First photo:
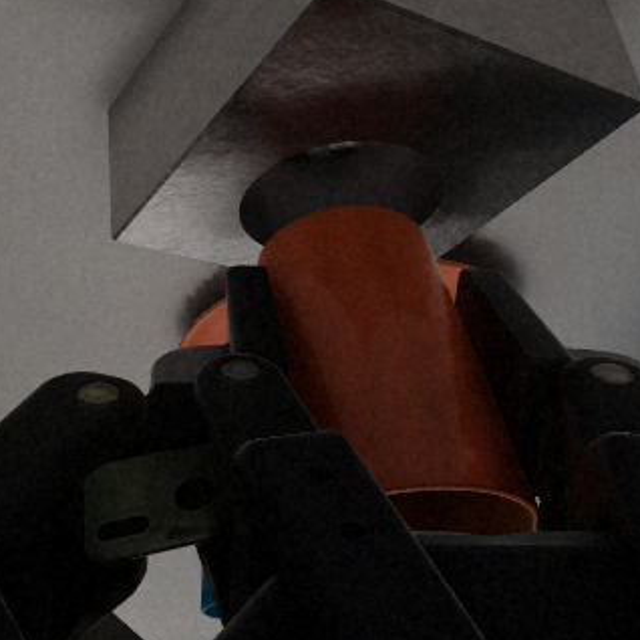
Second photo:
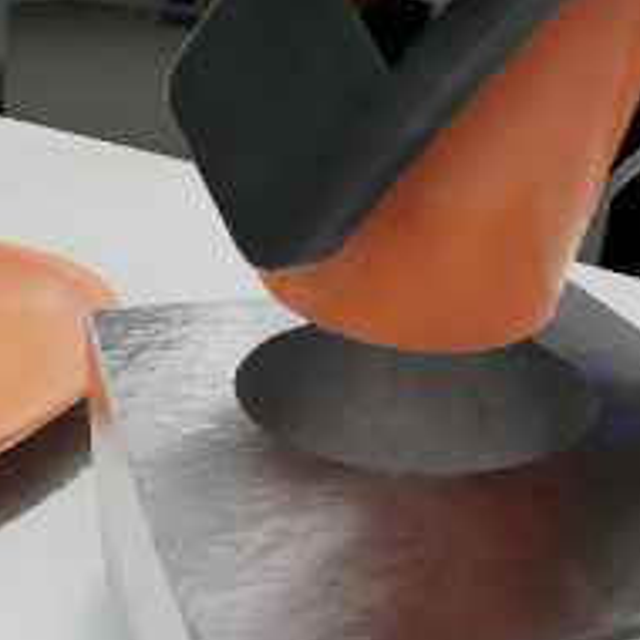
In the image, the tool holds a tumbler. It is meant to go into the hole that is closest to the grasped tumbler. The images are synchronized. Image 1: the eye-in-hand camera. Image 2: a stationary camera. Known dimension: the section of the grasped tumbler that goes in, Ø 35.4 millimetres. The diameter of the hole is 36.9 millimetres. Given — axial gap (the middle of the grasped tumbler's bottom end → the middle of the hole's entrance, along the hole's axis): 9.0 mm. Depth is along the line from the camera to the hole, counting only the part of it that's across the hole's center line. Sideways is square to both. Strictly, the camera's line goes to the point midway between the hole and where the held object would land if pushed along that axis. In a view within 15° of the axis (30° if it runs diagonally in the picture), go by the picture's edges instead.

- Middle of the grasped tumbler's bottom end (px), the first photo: (340, 257)
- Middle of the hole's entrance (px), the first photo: (340, 204)
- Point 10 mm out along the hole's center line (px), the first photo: (349, 251)
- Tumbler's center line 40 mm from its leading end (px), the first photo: (383, 465)
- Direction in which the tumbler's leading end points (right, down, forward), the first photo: [-0.06, -0.79, 0.61]
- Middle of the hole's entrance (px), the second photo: (417, 382)
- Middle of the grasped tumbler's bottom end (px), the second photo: (404, 282)
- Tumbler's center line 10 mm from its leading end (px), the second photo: (424, 184)
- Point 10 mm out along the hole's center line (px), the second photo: (426, 284)
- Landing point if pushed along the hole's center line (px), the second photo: (396, 369)
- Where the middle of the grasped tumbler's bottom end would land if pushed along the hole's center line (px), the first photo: (333, 215)
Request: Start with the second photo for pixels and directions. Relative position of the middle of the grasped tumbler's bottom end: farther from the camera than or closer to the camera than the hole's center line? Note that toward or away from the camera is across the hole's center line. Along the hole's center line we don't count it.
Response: Farther
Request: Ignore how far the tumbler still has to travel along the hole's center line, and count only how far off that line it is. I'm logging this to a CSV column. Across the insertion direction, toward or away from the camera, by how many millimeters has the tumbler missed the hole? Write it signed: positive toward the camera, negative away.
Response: -2.9
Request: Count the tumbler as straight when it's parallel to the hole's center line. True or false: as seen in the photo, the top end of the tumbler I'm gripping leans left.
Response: False
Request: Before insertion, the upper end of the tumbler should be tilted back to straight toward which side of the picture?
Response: Left
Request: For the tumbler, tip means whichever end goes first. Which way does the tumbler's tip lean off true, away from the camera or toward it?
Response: Away
